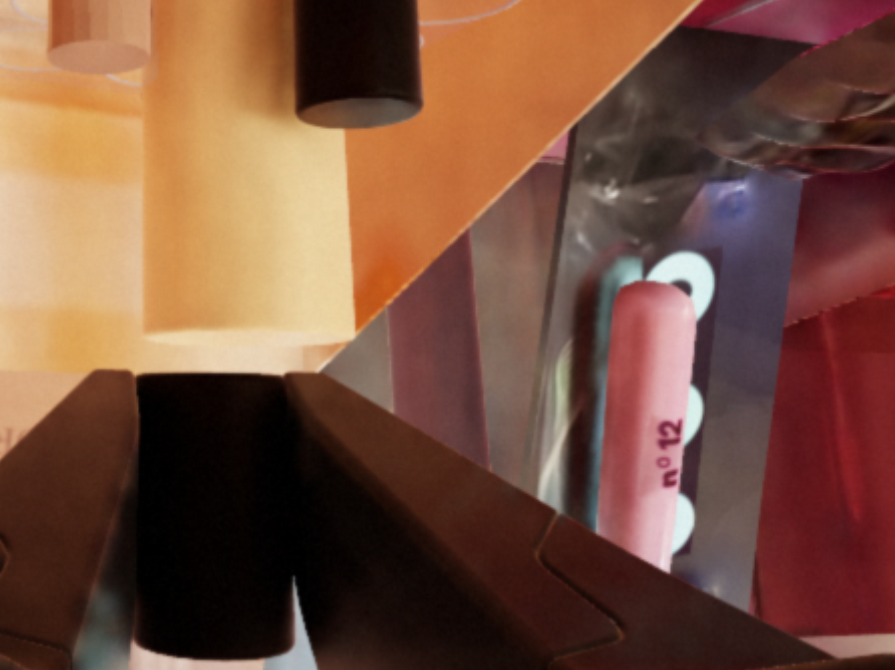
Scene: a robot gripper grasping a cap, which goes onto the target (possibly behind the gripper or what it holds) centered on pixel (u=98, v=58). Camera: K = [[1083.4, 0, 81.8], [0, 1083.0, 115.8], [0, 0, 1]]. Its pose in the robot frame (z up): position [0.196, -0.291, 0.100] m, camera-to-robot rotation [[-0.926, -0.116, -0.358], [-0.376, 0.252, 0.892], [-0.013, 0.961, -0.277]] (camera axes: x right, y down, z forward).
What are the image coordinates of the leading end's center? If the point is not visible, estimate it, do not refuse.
(209, 374)
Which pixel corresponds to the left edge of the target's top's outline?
(46, 58)
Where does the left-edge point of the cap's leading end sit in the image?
(132, 373)
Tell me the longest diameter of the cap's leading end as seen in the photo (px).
153 px
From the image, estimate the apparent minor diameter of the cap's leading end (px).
6 px
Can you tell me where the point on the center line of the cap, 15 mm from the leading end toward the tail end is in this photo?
(212, 541)
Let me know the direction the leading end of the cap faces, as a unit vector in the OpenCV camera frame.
[0.01, -0.96, 0.27]
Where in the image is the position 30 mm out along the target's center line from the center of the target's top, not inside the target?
(95, 346)
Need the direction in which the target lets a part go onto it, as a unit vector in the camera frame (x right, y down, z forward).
[0.01, -0.96, 0.28]
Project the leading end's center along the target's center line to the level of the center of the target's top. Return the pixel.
(203, 54)
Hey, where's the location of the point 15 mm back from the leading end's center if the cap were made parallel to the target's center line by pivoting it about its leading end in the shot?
(212, 541)
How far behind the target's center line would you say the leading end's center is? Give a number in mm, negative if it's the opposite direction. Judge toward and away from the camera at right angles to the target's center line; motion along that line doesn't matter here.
-1
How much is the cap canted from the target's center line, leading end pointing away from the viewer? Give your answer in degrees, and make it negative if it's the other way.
-0.7
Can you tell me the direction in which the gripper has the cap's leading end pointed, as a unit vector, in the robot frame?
[0.00, -0.01, -1.00]
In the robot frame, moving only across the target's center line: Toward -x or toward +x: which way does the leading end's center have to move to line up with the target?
+x
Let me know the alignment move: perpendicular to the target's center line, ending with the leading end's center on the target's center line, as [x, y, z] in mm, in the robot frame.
[9.5, 5.7, 0.0]
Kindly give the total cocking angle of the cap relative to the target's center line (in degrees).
0.7°
